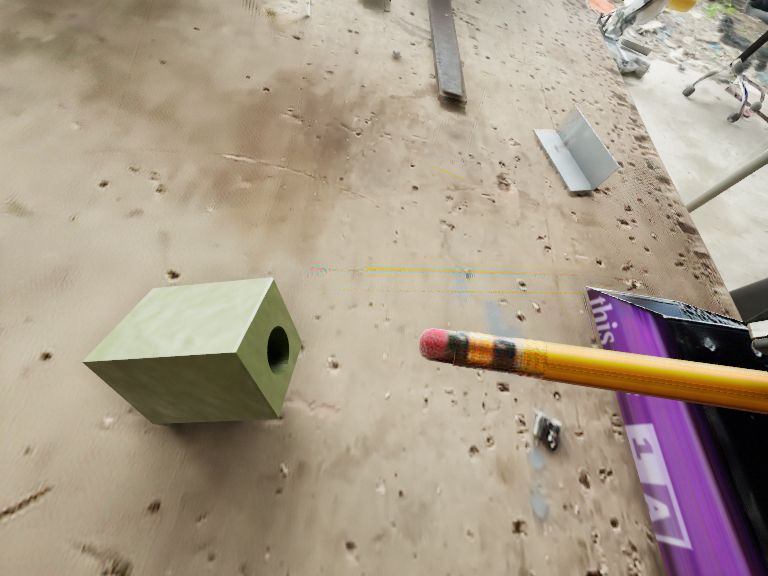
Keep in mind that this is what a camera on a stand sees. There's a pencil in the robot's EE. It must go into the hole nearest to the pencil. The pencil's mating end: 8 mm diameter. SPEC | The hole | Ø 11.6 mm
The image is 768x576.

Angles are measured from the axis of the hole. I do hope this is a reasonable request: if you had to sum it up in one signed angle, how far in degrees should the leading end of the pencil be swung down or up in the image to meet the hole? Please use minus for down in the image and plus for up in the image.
-11.7°

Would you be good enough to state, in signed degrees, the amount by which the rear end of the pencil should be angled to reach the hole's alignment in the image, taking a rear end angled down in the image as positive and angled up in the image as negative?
-11.7°
